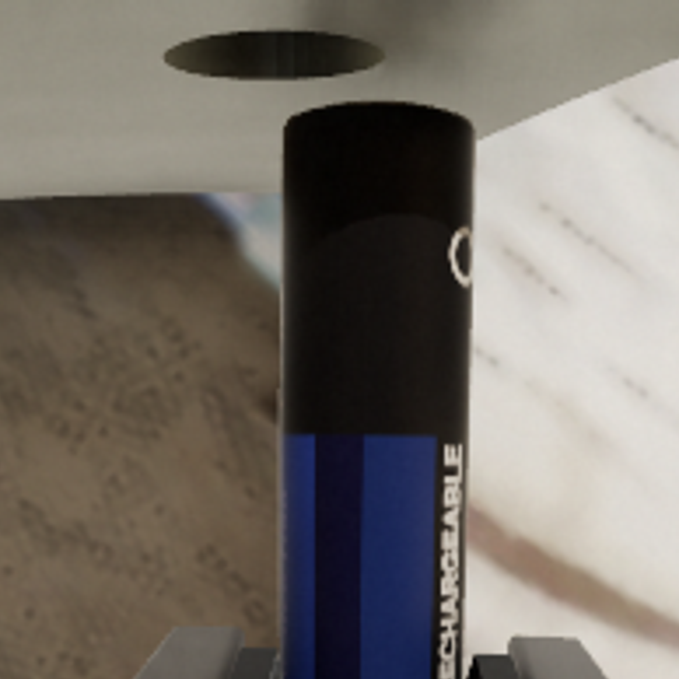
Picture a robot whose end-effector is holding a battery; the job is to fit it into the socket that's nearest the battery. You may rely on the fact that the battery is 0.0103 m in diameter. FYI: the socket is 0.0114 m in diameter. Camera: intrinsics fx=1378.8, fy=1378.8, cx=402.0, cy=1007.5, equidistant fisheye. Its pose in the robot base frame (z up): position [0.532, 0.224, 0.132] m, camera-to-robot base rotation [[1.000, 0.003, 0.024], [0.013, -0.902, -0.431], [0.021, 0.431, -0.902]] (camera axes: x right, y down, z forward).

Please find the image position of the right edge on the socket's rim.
[385, 57]

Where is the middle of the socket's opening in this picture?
[274, 56]

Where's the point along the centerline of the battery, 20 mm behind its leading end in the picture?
[374, 468]

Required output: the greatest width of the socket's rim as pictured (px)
222

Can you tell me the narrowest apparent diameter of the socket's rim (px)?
50

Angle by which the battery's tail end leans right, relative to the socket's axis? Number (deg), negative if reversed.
-0.3

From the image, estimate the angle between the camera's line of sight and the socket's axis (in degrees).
76.0

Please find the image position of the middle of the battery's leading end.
[379, 114]

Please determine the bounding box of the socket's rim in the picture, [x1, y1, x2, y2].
[163, 30, 384, 80]

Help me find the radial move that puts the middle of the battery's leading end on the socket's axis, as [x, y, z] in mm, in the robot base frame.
[-5.5, 0.0, 2.8]

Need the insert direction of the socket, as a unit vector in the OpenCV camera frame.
[0.01, -0.90, -0.43]

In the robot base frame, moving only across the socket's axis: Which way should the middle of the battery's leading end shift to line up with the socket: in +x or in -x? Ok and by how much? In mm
5.5 mm -x

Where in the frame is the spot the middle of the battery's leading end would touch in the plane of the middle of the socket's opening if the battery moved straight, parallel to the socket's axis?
[380, 67]

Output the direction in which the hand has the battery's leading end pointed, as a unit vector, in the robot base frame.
[0.00, 1.00, -0.01]

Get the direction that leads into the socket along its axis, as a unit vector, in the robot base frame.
[0.00, 1.00, 0.00]

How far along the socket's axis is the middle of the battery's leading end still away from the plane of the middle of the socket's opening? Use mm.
2.7 mm

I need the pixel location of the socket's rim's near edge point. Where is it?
[270, 30]

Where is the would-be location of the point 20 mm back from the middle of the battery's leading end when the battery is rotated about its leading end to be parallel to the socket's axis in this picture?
[375, 468]

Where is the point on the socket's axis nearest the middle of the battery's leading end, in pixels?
[273, 104]

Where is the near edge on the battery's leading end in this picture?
[383, 94]

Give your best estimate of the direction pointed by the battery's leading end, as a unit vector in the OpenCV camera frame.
[0.02, -0.91, -0.42]
